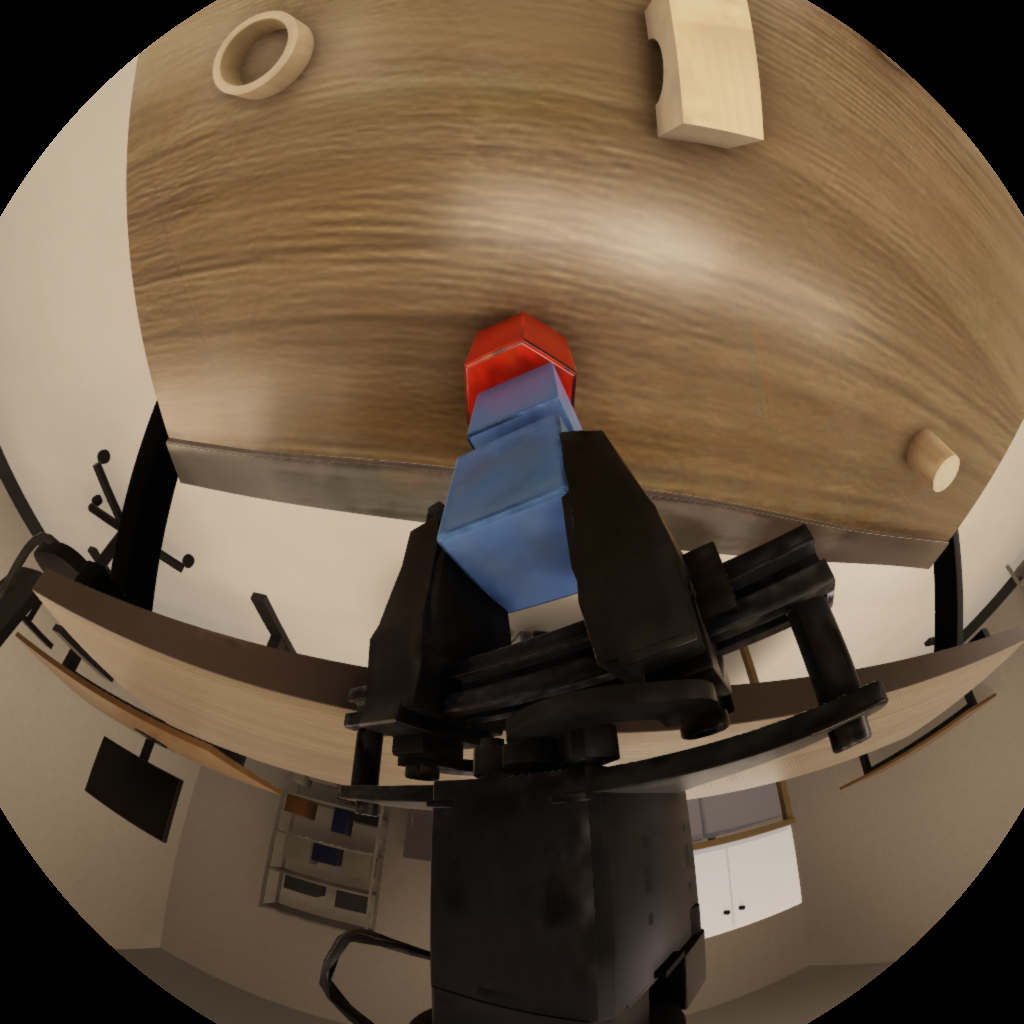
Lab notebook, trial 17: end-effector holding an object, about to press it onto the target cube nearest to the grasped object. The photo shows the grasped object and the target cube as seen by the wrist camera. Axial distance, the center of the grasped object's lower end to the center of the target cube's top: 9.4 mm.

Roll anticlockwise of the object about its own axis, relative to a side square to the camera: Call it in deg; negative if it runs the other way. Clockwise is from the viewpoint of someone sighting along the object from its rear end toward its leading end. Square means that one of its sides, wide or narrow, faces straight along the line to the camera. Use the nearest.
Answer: 27
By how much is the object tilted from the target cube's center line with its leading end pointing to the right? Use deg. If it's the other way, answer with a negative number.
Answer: 1
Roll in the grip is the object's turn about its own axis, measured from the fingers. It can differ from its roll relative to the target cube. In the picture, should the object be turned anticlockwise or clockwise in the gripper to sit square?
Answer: anticlockwise
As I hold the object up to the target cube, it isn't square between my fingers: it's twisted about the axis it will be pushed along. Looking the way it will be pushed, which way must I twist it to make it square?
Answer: Counterclockwise
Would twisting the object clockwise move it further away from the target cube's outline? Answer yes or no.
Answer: No
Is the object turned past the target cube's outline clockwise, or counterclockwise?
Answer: counterclockwise
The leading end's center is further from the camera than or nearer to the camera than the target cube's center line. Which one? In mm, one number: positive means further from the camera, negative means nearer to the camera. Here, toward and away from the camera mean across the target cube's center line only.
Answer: 0.1
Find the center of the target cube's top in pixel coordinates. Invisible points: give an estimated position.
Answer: (532, 459)
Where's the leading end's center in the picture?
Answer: (531, 479)
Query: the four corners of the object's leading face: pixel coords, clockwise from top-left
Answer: (453, 459), (558, 411), (603, 499), (509, 533)
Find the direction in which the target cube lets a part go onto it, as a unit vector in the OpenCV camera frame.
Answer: [0.03, -0.64, 0.76]
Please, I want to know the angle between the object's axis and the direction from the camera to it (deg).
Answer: 36
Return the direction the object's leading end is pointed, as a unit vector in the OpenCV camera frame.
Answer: [0.04, -0.65, 0.76]
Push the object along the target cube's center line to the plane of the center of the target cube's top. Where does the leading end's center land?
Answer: (531, 460)
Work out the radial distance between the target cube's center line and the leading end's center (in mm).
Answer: 0.5
